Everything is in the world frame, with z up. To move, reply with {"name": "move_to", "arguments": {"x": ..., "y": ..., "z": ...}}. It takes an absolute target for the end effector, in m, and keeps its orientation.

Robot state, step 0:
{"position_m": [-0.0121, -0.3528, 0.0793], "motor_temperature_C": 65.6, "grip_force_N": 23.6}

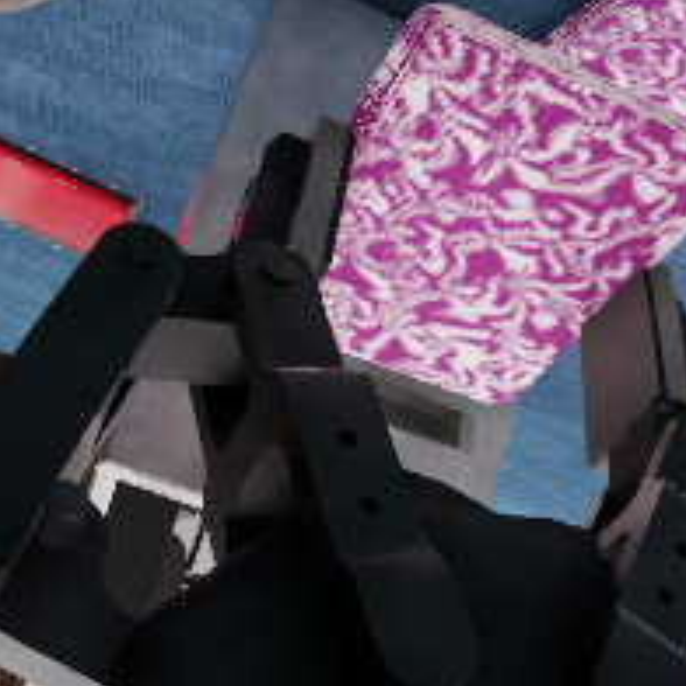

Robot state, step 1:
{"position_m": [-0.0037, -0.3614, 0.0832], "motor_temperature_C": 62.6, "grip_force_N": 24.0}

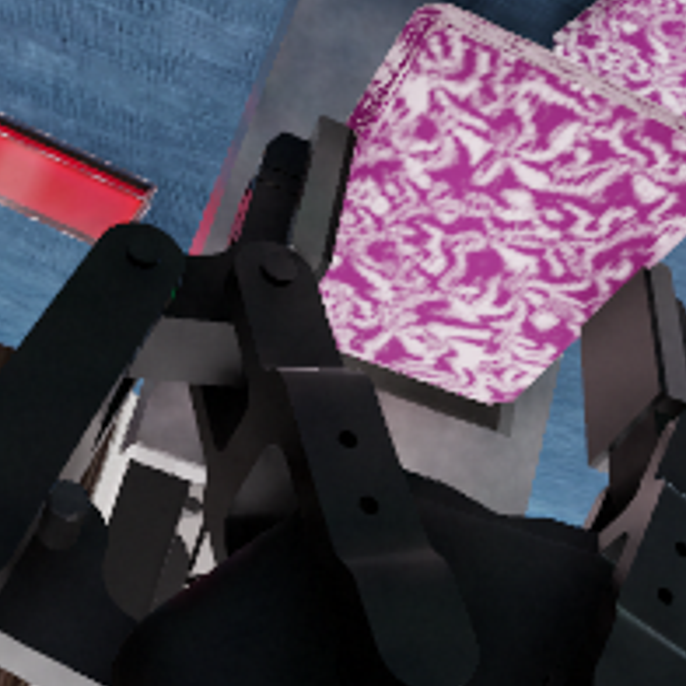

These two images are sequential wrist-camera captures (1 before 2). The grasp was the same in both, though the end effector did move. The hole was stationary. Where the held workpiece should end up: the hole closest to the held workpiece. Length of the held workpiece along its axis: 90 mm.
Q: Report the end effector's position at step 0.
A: [-0.0121, -0.3528, 0.0793]
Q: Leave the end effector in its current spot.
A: {"name": "move_to", "arguments": {"x": -0.0037, "y": -0.3614, "z": 0.0832}}
